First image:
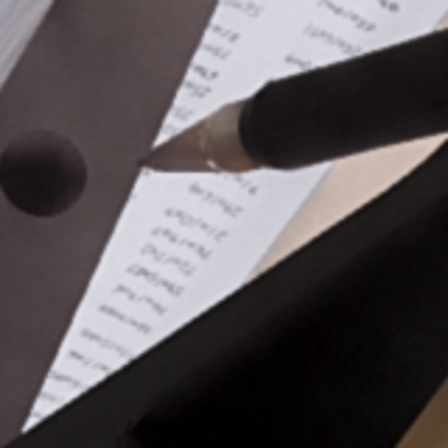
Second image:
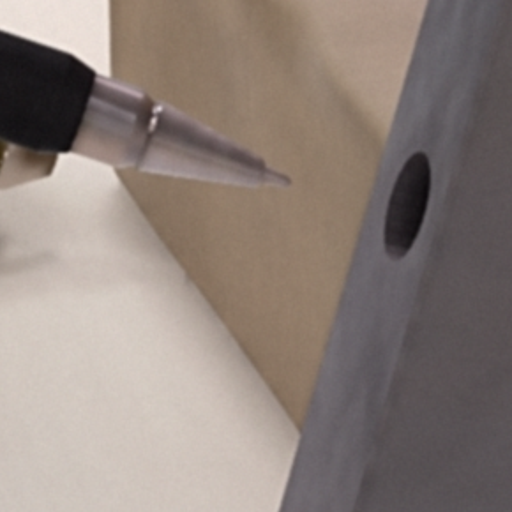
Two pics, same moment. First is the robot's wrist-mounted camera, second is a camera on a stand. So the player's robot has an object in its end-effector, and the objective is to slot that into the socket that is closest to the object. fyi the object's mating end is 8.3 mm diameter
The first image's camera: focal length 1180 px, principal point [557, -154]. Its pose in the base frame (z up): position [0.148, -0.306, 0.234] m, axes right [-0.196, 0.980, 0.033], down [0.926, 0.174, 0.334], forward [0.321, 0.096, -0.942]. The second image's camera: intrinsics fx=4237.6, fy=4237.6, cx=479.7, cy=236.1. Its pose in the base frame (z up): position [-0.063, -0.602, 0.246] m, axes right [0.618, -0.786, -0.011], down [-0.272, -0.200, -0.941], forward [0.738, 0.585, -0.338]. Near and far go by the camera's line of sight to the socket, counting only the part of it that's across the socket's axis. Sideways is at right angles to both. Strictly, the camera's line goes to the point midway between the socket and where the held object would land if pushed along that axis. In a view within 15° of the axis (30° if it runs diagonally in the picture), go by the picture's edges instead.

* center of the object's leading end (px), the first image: [139, 164]
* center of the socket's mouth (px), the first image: [43, 172]
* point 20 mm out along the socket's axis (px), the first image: [124, 113]
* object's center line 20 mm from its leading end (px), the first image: [253, 133]
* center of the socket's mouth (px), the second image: [407, 206]
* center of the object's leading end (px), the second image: [290, 183]
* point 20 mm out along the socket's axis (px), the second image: [221, 157]
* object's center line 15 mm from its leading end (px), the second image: [149, 135]
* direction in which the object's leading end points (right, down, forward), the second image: [0.94, 0.32, 0.15]
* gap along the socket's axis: 10 mm
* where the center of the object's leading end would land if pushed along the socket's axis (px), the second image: [380, 207]
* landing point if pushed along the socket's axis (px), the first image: [99, 191]
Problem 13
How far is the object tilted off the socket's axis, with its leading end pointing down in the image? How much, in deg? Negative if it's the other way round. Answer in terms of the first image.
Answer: -13
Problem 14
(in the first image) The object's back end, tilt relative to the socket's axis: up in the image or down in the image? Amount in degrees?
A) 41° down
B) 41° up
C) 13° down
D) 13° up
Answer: C
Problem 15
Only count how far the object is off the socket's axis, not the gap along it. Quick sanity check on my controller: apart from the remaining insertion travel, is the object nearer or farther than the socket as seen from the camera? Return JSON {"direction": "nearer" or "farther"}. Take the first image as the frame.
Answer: {"direction": "farther"}
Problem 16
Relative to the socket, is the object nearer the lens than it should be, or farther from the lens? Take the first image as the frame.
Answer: Farther
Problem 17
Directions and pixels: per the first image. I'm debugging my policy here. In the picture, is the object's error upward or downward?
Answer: Downward
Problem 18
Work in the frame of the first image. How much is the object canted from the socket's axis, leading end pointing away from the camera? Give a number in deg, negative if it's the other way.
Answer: -3
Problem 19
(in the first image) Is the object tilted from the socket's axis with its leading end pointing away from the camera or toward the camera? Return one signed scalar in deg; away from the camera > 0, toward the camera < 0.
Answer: -3
